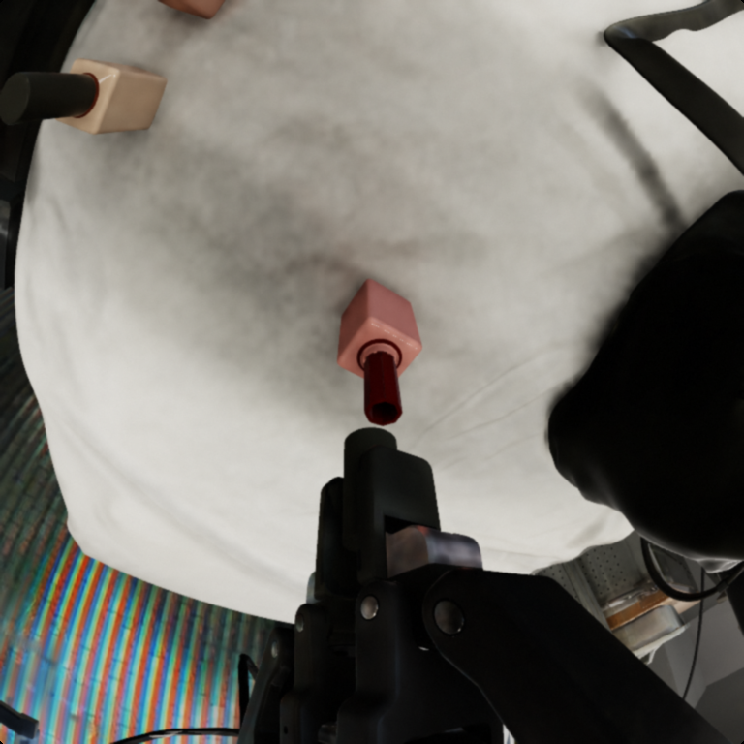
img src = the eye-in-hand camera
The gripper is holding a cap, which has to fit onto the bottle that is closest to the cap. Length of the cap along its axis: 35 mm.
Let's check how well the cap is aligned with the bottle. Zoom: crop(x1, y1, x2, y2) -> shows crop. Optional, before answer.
crop(330, 380, 430, 480)
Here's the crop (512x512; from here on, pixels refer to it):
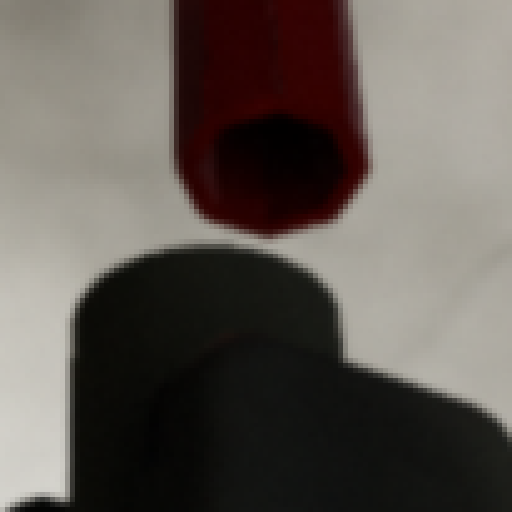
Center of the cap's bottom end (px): (205, 327)
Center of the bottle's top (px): (273, 169)
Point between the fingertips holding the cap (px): (220, 495)
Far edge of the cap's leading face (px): (211, 403)
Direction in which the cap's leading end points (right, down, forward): [-0.03, -0.66, 0.75]
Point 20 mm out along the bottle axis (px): (289, 404)
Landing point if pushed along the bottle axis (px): (202, 216)

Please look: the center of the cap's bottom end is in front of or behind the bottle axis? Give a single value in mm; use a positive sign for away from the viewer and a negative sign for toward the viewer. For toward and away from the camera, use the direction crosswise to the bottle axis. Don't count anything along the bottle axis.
4.0

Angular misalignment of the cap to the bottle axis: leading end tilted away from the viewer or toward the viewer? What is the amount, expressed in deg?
5° toward

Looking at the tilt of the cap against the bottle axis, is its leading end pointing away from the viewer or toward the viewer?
Toward
